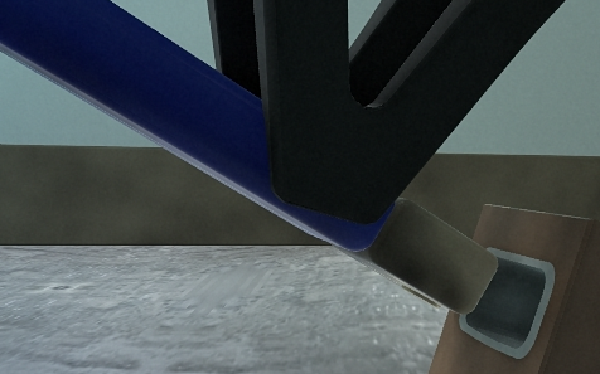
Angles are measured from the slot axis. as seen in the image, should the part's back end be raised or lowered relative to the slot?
it should be lowered.

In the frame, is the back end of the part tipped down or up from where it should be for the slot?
up

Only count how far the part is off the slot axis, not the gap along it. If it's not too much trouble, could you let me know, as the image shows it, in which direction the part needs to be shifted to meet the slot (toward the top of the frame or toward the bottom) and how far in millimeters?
Toward the bottom of the frame, 0.6 mm

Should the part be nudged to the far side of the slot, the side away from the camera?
No

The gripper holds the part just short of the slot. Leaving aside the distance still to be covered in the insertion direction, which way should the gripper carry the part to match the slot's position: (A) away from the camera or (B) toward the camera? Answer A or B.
B

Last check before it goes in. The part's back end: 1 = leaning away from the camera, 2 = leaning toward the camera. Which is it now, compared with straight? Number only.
2

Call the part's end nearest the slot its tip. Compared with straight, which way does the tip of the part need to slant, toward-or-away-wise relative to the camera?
Toward the camera

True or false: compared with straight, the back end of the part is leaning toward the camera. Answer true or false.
true
